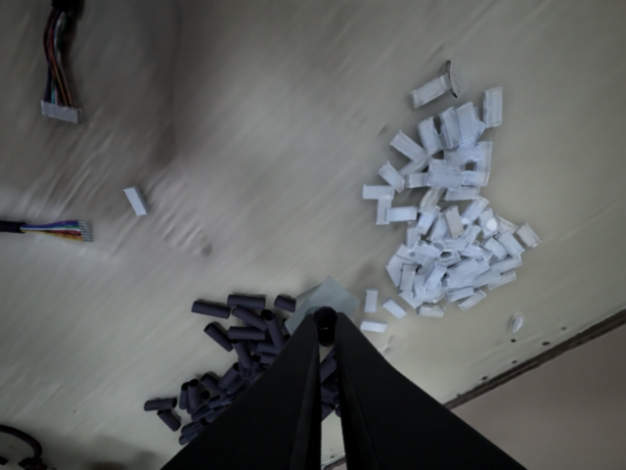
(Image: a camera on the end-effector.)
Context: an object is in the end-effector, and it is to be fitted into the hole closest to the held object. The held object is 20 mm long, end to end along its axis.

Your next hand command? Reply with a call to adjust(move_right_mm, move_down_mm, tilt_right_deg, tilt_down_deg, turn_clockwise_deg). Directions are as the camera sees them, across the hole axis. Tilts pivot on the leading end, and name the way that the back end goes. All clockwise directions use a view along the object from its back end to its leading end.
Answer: adjust(-3.6, -8.2, 1, 1, 0)
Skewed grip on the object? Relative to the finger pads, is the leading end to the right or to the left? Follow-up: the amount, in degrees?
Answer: 0.1 deg right
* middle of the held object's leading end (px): (326, 336)
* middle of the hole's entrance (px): (316, 317)
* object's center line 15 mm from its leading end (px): (325, 323)
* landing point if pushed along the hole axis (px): (326, 341)
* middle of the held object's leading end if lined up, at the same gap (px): (315, 310)
